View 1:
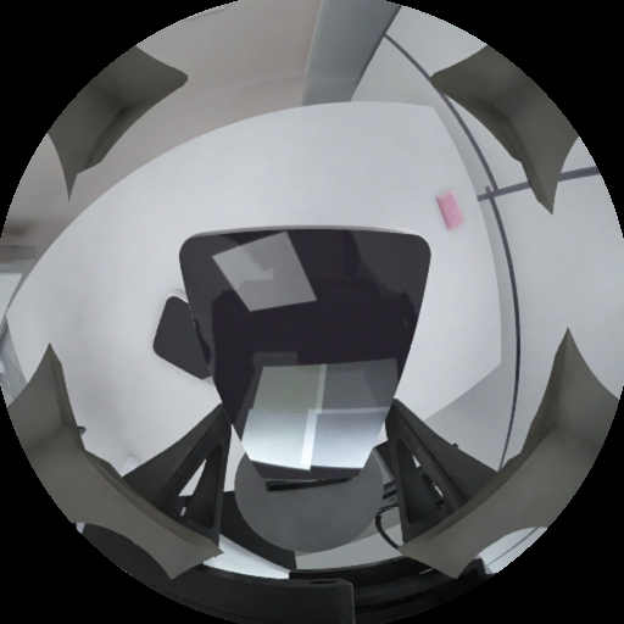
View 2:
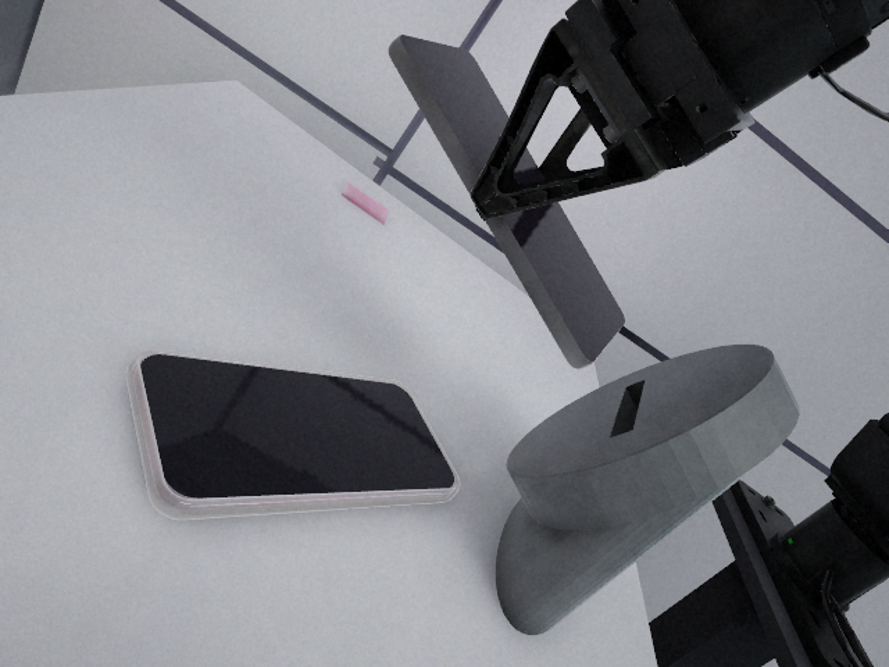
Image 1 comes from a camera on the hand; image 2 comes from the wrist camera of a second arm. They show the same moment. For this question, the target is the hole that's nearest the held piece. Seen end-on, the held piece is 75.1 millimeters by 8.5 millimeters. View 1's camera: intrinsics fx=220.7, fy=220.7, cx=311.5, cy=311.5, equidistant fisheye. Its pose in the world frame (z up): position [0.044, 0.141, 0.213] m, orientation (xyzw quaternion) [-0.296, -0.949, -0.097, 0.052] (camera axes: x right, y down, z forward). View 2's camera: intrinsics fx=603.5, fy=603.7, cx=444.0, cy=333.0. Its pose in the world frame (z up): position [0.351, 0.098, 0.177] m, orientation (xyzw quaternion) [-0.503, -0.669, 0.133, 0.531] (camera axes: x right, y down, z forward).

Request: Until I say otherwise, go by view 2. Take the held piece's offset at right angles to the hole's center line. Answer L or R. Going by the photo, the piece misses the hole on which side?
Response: R

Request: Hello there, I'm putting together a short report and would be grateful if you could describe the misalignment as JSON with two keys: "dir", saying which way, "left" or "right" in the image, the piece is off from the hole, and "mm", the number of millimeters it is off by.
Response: {"dir": "right", "mm": 2.0}

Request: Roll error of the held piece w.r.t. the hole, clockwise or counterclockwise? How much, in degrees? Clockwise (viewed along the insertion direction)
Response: 8° clockwise
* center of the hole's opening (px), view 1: (309, 482)
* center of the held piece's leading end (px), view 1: (309, 475)
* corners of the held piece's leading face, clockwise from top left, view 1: (265, 469), (353, 468), (355, 477), (263, 478)
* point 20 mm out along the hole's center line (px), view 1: (309, 476)
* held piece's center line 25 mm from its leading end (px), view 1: (309, 463)
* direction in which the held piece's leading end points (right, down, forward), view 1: [0.00, 0.88, 0.47]
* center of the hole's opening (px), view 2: (629, 405)
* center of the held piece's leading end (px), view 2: (603, 345)
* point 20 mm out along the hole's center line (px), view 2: (610, 369)
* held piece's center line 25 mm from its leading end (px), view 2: (578, 301)
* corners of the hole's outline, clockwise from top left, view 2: (626, 386), (645, 379), (633, 430), (609, 438)
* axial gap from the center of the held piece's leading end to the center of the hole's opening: 32.3 mm
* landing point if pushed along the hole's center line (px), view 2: (633, 404)
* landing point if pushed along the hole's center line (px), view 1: (308, 484)

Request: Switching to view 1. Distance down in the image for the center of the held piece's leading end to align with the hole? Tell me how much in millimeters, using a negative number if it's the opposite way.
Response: -2.3

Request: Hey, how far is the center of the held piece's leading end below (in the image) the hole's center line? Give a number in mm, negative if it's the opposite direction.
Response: 2.3
